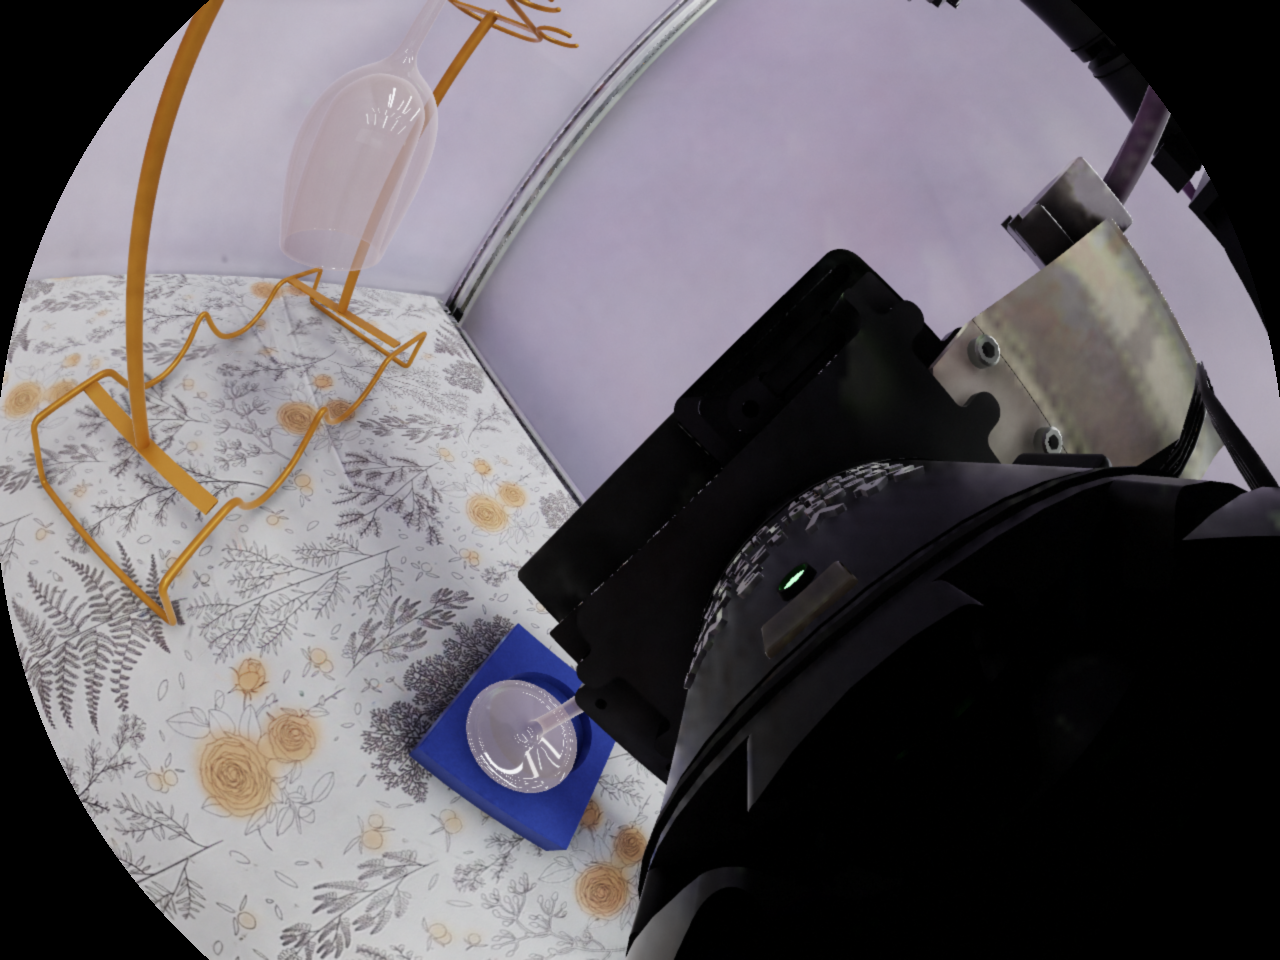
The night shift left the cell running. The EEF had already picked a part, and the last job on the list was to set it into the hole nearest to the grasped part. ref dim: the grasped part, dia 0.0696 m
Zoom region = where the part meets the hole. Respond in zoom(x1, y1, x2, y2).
zoom(370, 620, 670, 920)
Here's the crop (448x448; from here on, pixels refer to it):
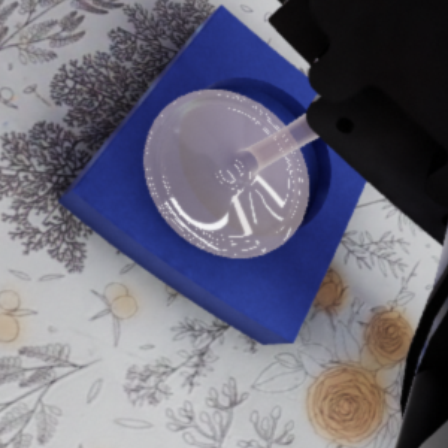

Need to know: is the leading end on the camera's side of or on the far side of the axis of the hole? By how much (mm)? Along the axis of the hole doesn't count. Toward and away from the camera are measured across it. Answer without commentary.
camera's side, 20.4 mm
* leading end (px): (228, 172)
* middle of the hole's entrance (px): (258, 154)
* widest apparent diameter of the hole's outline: 169 px
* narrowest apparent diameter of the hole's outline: 140 px
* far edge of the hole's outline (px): (316, 123)
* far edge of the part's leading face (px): (291, 139)
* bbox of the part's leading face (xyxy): [142, 91, 306, 258]
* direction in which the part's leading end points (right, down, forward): [-0.61, 0.64, 0.46]
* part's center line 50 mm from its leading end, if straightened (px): (293, 138)
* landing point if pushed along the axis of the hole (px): (221, 176)
